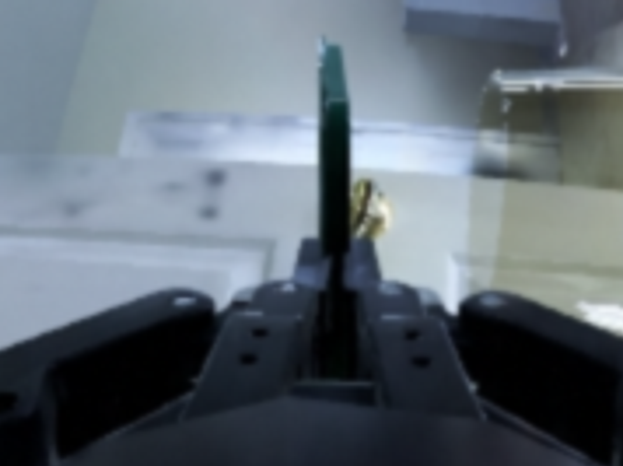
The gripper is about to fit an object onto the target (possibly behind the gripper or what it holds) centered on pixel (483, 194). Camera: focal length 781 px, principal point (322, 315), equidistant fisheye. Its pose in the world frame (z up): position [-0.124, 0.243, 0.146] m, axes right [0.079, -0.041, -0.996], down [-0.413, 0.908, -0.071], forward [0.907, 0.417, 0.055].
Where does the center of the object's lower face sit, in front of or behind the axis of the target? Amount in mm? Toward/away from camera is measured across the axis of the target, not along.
Unclear from this view: probably between 17.0 mm in front and 12.0 mm behind. A closer look or another angle would help.
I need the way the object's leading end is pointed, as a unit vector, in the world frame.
[0.09, -0.04, -1.00]
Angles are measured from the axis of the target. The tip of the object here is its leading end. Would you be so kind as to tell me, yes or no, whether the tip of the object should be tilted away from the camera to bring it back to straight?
No
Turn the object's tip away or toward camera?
toward
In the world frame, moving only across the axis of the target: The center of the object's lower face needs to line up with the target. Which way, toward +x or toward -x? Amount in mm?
Unclear from this view: probably between 3.0 mm -x and 12.0 mm +x. A closer look or another angle would help.
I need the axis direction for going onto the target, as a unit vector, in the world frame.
[0.00, 0.00, -1.00]
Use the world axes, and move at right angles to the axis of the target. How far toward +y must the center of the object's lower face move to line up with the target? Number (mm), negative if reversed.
-7.5
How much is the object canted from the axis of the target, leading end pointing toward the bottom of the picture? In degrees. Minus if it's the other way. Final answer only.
-4
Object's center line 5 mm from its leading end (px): (324, 219)
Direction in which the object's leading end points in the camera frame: [1.00, -0.01, 0.01]
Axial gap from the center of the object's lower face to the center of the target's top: 39.1 mm
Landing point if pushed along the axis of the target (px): (484, 229)
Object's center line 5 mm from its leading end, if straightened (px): (324, 218)
